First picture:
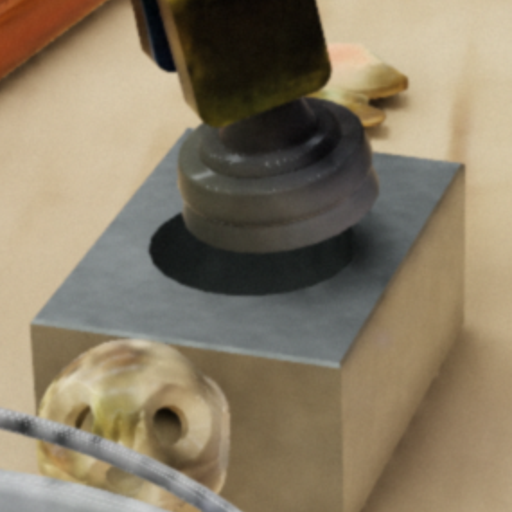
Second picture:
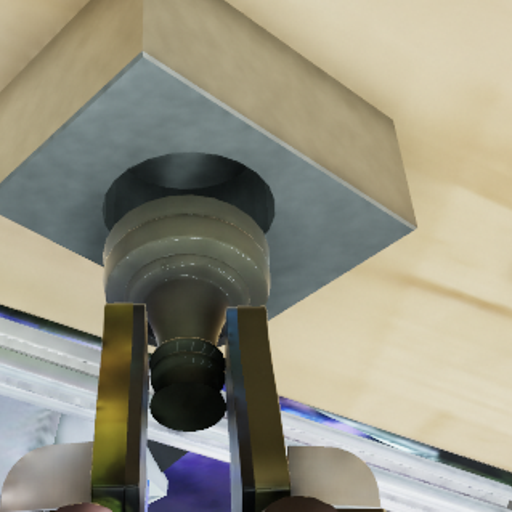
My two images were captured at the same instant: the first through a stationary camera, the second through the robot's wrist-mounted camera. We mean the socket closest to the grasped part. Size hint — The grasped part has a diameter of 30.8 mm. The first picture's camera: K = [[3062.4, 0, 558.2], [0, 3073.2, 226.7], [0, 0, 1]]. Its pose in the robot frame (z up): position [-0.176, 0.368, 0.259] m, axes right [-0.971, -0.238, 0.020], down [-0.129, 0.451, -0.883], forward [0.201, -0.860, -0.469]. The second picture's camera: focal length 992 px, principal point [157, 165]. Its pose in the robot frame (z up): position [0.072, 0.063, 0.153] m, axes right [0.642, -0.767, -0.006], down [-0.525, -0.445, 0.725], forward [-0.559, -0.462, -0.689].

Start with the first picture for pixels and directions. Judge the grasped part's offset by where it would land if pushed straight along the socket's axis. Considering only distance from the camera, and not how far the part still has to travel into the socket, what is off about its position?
It is too far from the camera
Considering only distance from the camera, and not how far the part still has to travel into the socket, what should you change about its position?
Move it closer to the camera
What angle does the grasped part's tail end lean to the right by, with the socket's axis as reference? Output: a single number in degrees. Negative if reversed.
-8
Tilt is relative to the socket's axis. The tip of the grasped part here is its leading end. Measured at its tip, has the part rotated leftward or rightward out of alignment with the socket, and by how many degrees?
Rightward, 8°
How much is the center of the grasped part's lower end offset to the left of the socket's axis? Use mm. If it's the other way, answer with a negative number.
-4.5
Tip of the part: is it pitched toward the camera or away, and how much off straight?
Away, 4°
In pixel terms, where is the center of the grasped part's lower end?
[281, 198]
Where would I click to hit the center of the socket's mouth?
[253, 245]
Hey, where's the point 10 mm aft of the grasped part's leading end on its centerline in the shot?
[270, 143]
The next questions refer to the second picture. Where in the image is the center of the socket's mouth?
[188, 212]
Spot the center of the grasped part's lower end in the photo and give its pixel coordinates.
[186, 259]
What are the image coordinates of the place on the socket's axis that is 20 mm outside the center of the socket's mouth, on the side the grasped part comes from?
[190, 299]
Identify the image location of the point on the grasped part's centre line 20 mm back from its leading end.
[187, 339]
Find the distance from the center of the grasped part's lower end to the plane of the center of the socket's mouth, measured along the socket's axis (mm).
7.4
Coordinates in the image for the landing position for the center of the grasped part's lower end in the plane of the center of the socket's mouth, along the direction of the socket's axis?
[185, 228]
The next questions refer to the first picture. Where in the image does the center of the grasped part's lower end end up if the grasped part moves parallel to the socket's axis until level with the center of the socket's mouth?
[282, 240]
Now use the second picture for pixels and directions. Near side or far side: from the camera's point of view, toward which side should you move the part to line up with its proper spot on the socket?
Near side
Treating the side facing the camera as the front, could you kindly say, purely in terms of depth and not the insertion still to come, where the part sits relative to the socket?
Behind it
